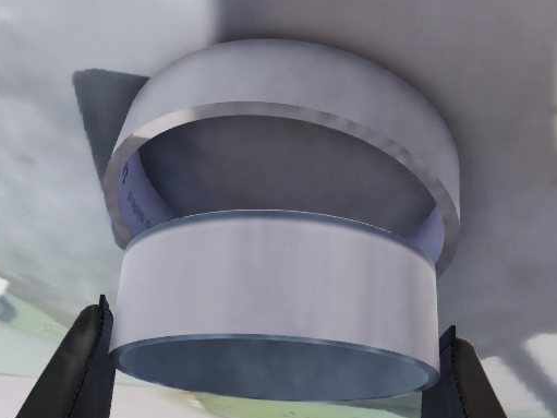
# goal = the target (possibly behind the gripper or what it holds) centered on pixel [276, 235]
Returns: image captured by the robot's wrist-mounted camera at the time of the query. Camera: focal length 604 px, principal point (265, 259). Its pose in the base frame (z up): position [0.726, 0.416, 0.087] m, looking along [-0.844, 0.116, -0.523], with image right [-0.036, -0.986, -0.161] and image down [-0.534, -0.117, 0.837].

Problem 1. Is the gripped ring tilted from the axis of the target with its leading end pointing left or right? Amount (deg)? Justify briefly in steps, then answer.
Leading end at (278, 276)
20 mm back along its center line: (272, 376)
If it were straight, that would be at (261, 370)
The difference has a component of 12.3 px right
At about 5.43 px/mm, that's 12.3 / 5.43 = 2.3 mm
Its tail end leans asin(2.3 / 20) = 7° that way, so its leading end points left
Answer: left, 7 degrees
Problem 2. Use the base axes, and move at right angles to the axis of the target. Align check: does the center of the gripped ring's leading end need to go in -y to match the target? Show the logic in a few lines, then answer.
Move right ≈ -1.9 mm, along [-0.12, -0.99, 0.00]
Move away from the camera ≈ 0.6 mm, along [-0.99, 0.12, 0.00]
y: -1.9 × -0.99 + 0.6 × 0.12 = 2.0 mm
Answer: no
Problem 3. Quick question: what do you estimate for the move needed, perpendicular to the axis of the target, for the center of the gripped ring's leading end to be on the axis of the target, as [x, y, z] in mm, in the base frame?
[-0.4, 1.9, 0.0]
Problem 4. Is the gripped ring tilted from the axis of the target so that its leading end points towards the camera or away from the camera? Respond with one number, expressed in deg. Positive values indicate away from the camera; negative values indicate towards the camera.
-10
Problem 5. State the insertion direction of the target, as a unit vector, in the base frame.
[0.00, 0.00, -1.00]
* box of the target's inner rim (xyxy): [116, 116, 442, 312]
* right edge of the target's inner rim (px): (436, 264)
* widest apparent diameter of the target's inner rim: 330 px
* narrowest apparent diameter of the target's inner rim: 190 px
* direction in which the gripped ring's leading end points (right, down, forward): [0.06, -0.93, 0.37]
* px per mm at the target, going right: 4.8
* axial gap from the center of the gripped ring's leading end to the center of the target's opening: 10.0 mm
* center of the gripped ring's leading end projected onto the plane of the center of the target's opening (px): (285, 235)
